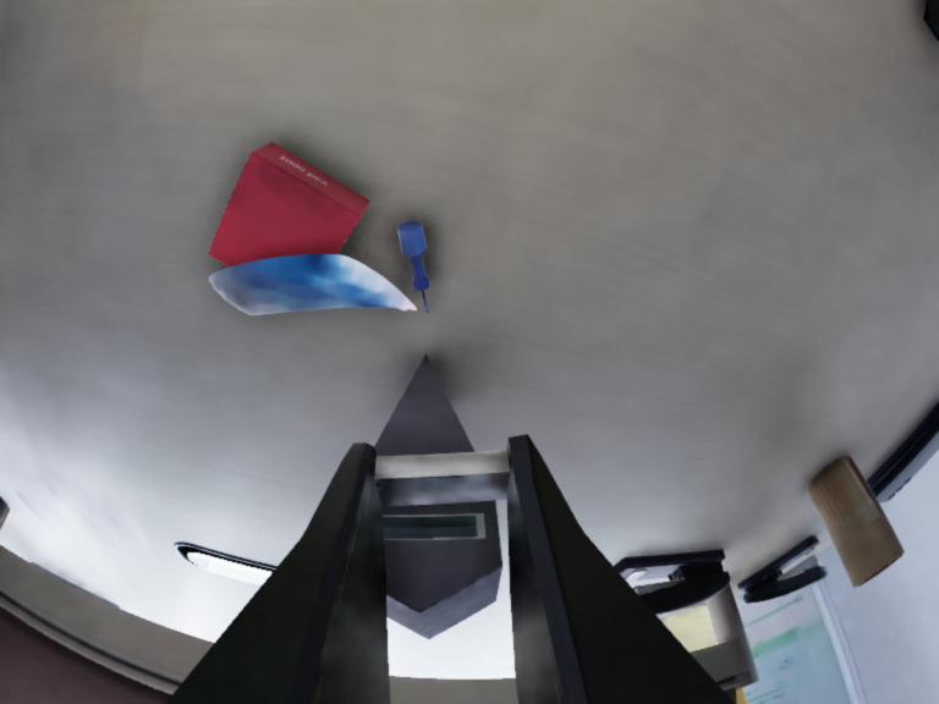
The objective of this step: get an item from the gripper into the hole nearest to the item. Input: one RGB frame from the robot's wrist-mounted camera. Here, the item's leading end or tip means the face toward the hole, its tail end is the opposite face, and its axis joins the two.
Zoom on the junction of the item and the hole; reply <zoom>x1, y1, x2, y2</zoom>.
<zoom>280, 360, 610, 690</zoom>
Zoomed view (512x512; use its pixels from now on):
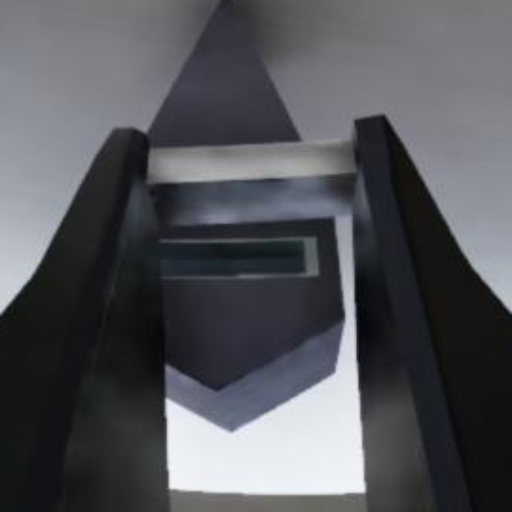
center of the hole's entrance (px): (217, 258)
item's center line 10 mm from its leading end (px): (256, 166)
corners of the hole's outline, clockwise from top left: (133, 241), (304, 239), (306, 273), (130, 275)
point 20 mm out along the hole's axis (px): (206, 198)
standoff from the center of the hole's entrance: 2.14 cm
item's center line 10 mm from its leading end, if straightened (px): (257, 166)
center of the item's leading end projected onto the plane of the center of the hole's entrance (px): (263, 269)
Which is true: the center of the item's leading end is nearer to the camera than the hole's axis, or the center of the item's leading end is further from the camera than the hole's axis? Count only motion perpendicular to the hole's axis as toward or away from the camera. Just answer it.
nearer
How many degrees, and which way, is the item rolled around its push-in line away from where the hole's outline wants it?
2° counterclockwise.
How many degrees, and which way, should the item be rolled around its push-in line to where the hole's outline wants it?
2° clockwise.
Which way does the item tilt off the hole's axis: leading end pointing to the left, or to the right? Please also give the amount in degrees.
0°
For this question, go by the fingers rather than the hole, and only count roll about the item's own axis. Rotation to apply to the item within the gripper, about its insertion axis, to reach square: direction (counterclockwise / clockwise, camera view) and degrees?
clockwise, 3°
